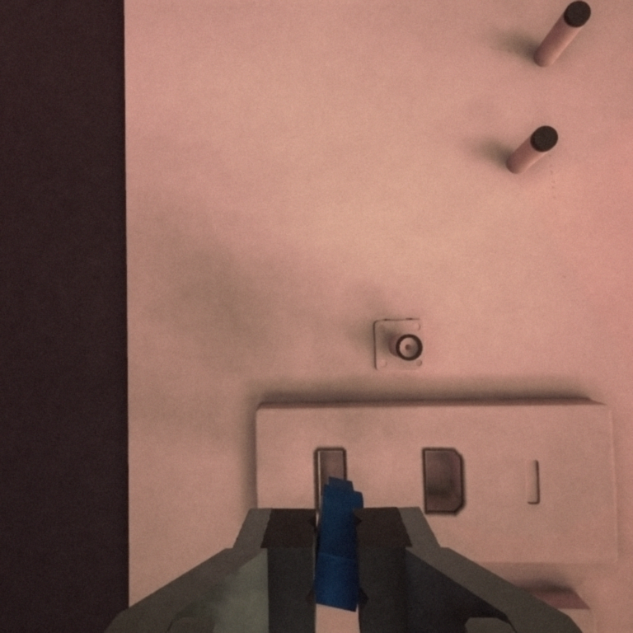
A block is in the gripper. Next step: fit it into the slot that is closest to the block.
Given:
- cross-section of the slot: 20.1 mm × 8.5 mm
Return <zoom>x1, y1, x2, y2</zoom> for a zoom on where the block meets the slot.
<zoom>210, 400, 420, 610</zoom>
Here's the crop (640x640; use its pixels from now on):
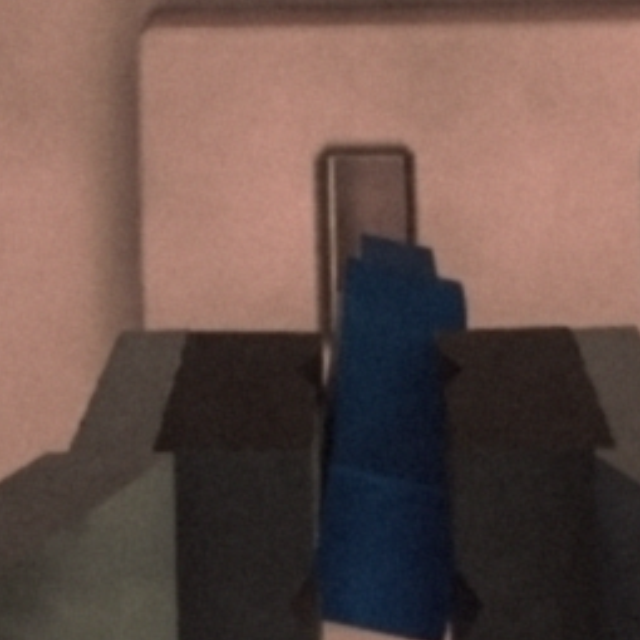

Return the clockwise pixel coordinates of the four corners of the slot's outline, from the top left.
x=327, y=156, x=404, y=155, x=410, y=340, x=332, y=340

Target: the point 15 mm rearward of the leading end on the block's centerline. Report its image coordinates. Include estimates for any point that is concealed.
x=384, y=448

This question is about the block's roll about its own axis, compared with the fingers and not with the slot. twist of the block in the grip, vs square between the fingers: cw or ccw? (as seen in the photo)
cw

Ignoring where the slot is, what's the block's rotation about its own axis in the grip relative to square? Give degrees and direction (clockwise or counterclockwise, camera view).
11.1° clockwise

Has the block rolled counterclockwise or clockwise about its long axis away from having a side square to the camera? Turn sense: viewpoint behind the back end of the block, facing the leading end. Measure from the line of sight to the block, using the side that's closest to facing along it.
Clockwise

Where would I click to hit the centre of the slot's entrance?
x=368, y=248

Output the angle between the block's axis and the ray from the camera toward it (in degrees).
26.3

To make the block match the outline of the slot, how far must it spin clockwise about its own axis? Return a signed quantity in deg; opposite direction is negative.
-11.2

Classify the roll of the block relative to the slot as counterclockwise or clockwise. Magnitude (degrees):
11.2 degrees clockwise

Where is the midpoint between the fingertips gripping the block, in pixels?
x=380, y=416

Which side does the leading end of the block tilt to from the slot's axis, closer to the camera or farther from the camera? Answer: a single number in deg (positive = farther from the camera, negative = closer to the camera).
0.8

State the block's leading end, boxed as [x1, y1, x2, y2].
[326, 233, 433, 454]

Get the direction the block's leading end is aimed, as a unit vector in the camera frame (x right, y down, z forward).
[0.03, 0.04, 1.00]

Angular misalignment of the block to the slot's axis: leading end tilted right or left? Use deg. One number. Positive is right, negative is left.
-1.4

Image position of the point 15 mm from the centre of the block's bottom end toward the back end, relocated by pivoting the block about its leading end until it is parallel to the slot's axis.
x=379, y=451

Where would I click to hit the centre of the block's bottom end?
x=380, y=343

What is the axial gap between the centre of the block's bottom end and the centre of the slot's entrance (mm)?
26.4

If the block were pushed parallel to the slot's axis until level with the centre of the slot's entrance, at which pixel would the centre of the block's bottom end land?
x=380, y=218

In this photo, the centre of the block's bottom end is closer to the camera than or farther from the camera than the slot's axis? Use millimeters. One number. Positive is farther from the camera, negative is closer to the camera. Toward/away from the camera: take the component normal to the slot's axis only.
-3.3

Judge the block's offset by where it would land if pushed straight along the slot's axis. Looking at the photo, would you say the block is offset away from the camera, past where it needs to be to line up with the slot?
No
